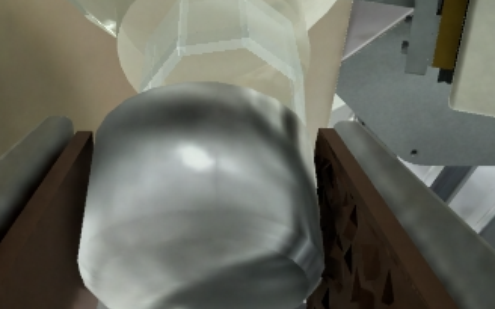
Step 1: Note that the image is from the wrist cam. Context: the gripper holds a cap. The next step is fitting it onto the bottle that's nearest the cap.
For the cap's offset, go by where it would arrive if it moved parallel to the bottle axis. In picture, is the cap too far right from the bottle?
No
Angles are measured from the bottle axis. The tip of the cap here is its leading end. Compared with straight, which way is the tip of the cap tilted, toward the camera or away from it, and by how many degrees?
Toward the camera, 15.1°
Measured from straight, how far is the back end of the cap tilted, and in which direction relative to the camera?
15.1°, away from the camera
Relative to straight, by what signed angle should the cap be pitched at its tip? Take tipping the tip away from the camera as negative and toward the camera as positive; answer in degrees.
-15.1°
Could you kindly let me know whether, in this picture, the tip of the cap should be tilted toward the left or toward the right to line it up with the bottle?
The tip should be tilted toward the left.
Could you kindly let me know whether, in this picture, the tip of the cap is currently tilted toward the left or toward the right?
The tip is tilted toward the right.
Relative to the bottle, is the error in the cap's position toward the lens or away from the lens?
Away from the lens
